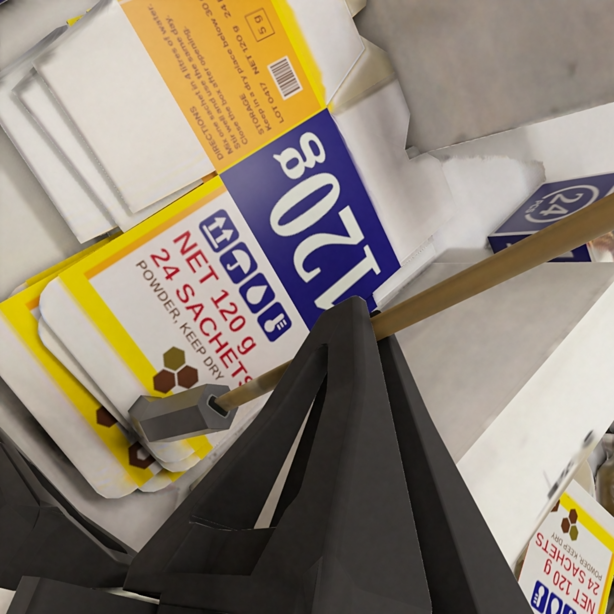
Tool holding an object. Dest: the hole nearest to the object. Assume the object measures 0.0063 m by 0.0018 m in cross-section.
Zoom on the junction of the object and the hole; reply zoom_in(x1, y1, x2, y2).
zoom_in(200, 350, 300, 450)
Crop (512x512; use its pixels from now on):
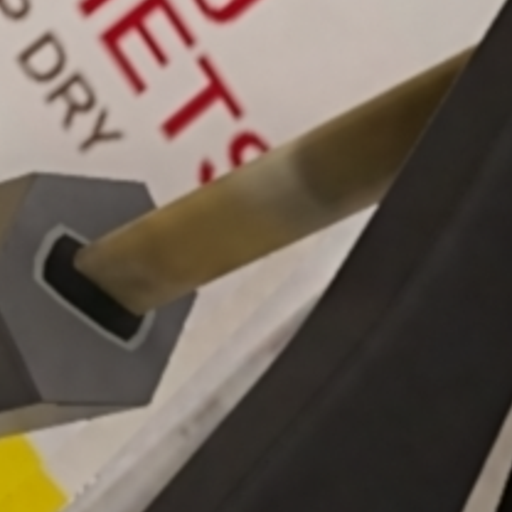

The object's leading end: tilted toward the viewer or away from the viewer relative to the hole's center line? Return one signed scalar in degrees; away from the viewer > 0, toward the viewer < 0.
4

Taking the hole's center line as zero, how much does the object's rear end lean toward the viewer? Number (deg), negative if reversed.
4

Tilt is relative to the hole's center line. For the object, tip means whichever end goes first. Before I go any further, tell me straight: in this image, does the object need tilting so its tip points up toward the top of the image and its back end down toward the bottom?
Yes

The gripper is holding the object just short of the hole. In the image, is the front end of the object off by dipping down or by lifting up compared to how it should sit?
down

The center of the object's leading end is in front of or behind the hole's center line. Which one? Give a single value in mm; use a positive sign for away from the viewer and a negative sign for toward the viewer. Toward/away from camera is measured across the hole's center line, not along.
0.6

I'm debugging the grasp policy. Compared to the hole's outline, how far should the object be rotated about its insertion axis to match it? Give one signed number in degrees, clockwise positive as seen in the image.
-5°

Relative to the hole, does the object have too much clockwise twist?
Yes.

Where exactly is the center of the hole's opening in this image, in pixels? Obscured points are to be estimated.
(95, 287)

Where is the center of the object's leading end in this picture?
(111, 281)

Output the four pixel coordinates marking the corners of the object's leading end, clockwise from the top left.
(81, 243), (152, 298), (140, 320), (69, 264)

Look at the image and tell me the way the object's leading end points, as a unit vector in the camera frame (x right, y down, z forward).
[-0.63, 0.39, 0.67]

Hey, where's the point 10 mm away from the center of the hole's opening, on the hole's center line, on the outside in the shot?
(188, 262)

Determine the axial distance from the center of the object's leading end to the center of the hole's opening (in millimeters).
1.1 mm

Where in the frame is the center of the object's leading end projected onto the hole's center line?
(105, 285)

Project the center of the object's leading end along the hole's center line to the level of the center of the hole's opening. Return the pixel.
(101, 284)

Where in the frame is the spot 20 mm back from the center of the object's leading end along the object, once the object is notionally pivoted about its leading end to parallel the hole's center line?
(304, 228)
